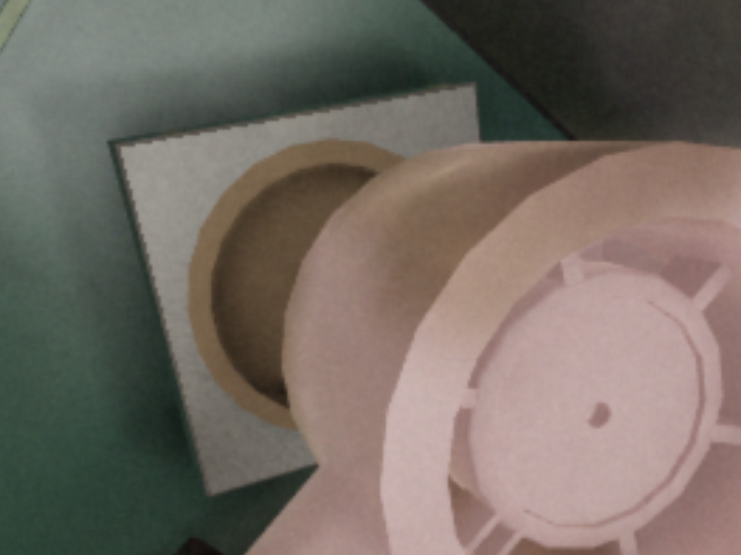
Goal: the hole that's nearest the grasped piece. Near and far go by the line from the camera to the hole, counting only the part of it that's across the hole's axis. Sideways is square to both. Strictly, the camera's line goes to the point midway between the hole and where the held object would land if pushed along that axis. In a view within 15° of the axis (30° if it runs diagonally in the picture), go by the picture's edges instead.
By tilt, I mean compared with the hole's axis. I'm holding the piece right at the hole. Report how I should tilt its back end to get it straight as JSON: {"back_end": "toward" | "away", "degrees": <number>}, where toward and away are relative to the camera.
{"back_end": "away", "degrees": 3}
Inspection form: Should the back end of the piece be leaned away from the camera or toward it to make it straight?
The back end should be leaned 3° away from the camera.
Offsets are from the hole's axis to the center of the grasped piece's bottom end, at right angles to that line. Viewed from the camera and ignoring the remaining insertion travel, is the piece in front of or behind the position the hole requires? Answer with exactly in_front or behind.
in_front
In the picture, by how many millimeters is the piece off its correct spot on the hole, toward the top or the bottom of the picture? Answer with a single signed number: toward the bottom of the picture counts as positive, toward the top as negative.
-4.7 mm
